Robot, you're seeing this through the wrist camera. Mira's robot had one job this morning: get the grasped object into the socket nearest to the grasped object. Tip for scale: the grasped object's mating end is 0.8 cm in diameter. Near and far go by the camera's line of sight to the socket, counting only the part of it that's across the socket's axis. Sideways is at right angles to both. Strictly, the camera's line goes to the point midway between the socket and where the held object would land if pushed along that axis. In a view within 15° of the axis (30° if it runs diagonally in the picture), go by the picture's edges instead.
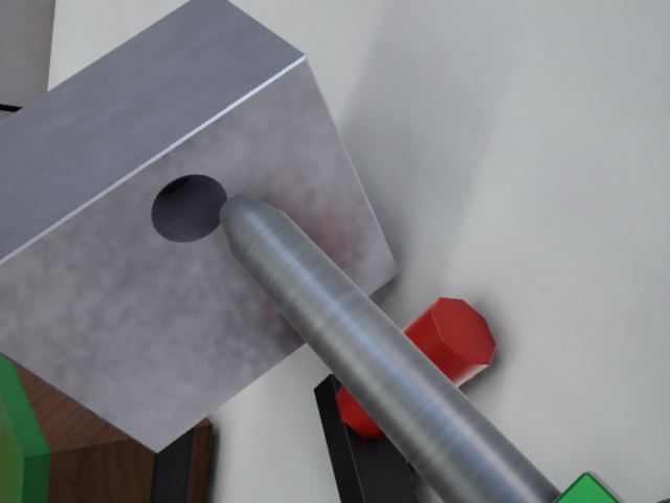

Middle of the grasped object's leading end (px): [234, 207]
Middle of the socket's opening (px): [190, 209]
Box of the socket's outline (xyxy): [151, 174, 227, 242]
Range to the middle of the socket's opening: 8.6 cm
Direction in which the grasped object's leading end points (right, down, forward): [-0.61, -0.61, 0.51]
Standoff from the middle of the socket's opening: 10.3 mm
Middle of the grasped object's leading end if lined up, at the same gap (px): [217, 250]
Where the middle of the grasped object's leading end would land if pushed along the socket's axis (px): [205, 169]
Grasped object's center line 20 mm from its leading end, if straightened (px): [310, 306]

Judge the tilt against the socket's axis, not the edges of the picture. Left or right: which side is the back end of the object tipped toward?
Right

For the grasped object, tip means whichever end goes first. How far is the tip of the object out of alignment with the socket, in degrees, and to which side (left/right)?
4 degrees, left

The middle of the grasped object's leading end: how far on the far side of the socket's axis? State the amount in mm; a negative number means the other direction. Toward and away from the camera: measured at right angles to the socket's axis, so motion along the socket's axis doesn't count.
-4.1

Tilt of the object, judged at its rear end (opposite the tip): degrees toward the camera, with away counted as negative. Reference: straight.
-11°

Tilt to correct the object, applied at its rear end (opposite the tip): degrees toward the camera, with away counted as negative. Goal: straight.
11°
